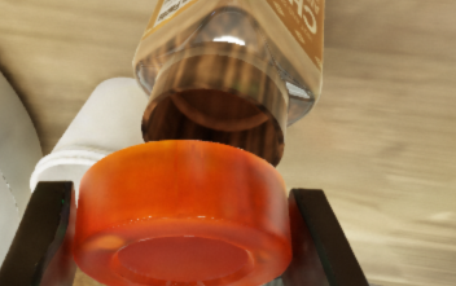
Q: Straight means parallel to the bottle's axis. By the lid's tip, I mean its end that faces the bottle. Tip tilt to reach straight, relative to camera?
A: 7° away from the camera.
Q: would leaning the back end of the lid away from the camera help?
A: no
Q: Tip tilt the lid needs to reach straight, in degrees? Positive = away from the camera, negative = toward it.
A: +7°
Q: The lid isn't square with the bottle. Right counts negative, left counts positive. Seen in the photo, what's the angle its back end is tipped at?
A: -12°
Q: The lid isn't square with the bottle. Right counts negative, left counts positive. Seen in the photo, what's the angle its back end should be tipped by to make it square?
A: 12°
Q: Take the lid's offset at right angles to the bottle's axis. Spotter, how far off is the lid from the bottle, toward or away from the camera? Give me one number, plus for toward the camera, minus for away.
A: +5.8 mm
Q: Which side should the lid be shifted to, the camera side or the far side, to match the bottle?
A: The far side, 5.8 mm.
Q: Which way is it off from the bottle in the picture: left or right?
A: Left
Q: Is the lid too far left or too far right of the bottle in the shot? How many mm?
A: Left, 3.2 mm
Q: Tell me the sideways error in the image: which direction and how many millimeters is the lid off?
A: Left, 3.2 mm
